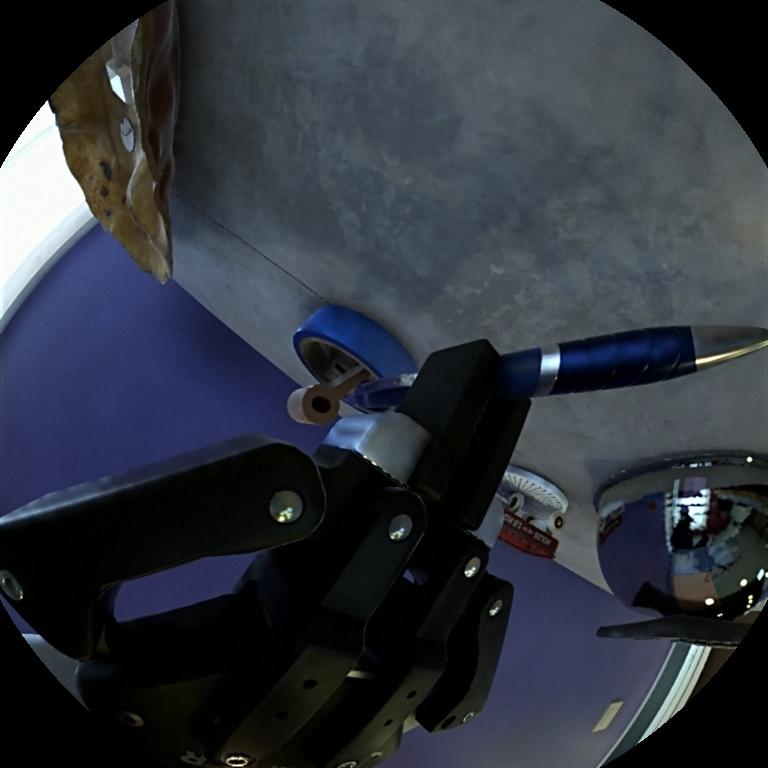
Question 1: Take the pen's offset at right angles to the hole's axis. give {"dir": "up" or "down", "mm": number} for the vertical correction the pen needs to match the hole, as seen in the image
{"dir": "down", "mm": 2.1}

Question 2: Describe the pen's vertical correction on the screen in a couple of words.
Move it down

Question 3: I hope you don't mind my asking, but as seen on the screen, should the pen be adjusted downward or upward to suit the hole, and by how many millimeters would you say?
Downward, 2.1 mm

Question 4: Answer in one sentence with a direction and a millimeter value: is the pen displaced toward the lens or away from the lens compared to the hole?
It is displaced 4.9 mm toward the lens.

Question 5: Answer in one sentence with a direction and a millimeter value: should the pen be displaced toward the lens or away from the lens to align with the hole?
It should be displaced 4.9 mm away from the lens.

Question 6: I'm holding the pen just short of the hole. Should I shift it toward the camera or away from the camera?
I should shift it away from the camera.
